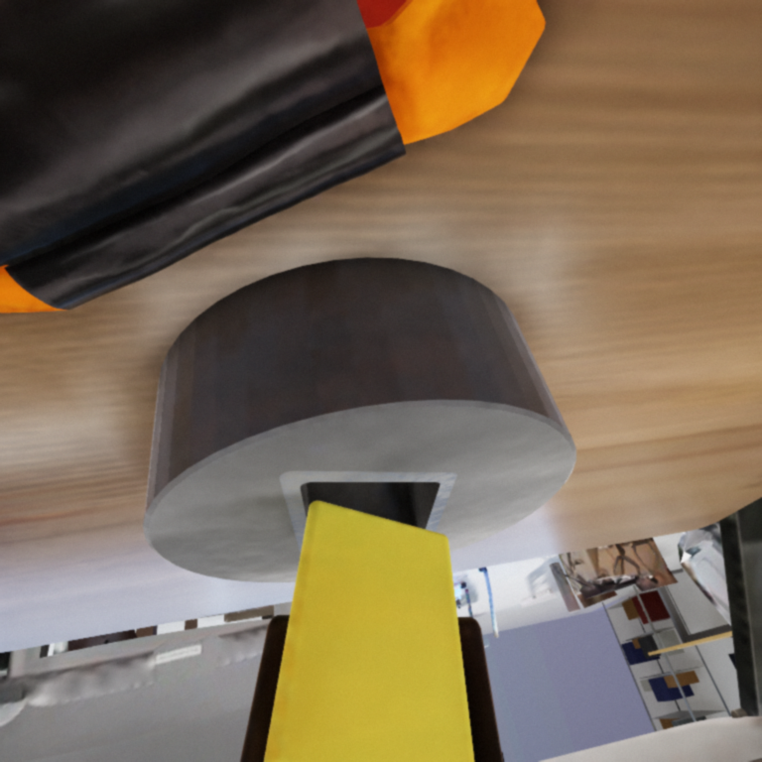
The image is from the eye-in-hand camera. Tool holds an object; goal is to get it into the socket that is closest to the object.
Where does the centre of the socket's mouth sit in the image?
(372, 520)
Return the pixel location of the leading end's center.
(379, 577)
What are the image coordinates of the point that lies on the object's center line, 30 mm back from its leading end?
(376, 746)
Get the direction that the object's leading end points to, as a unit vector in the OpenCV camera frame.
[0.02, -0.57, 0.82]
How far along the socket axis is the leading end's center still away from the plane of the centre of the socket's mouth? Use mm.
12.6 mm
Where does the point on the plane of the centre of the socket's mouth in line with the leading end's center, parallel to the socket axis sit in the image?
(369, 520)
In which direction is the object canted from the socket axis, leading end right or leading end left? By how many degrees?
Right, 9.9 deg
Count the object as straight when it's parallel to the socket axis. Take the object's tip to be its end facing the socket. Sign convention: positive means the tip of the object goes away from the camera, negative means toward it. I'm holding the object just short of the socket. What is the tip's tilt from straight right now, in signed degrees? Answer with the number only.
20.3
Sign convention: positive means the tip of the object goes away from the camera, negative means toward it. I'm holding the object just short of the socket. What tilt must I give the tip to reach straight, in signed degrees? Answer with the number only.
-20.3
